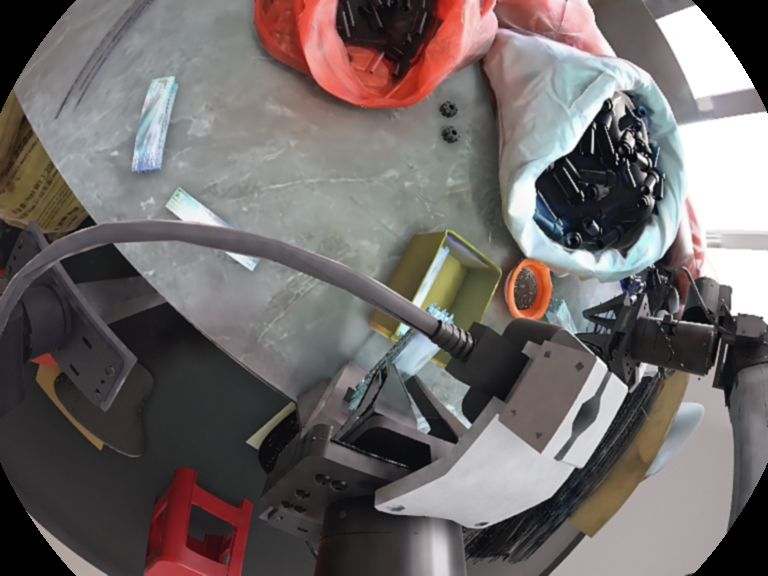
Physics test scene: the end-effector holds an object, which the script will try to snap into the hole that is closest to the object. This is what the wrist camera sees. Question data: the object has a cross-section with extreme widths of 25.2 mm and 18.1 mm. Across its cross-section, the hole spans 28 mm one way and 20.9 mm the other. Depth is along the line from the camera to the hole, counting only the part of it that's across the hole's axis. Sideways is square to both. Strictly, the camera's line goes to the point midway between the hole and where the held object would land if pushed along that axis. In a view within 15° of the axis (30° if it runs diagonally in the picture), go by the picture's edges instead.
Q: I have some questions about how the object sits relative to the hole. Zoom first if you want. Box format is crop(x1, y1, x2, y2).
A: crop(300, 320, 440, 460)
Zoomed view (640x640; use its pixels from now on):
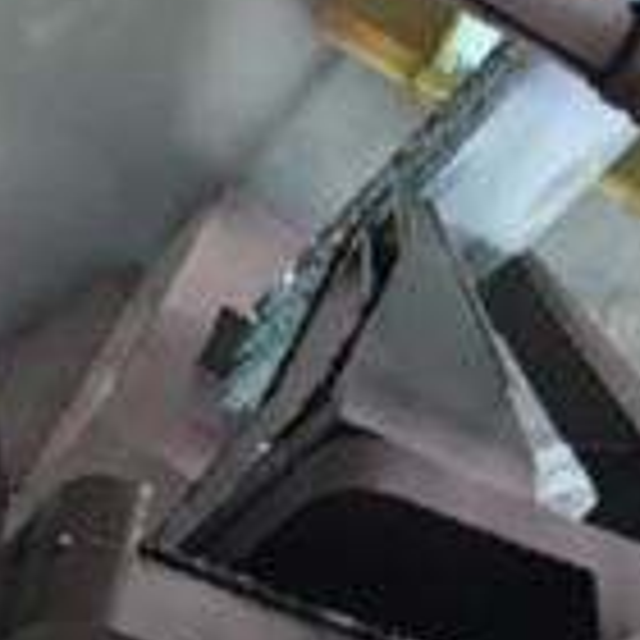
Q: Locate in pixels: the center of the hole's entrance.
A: (249, 384)
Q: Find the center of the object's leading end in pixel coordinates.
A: (275, 379)
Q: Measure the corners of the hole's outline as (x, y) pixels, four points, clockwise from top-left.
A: (224, 302), (317, 365), (277, 471), (174, 404)
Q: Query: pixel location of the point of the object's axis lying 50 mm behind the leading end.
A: (444, 206)
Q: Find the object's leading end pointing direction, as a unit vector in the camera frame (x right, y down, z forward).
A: [-0.55, 0.73, 0.41]
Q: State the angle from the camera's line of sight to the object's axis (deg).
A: 46°
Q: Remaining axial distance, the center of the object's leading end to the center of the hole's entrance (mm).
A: 7 mm
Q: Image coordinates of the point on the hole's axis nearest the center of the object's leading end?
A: (271, 363)
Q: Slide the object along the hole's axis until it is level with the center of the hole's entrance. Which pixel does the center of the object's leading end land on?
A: (253, 400)
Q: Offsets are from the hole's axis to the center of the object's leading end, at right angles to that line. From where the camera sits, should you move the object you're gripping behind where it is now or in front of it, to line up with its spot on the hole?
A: Behind
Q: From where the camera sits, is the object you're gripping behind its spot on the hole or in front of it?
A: In front
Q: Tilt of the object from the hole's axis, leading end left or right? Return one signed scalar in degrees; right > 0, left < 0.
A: 1
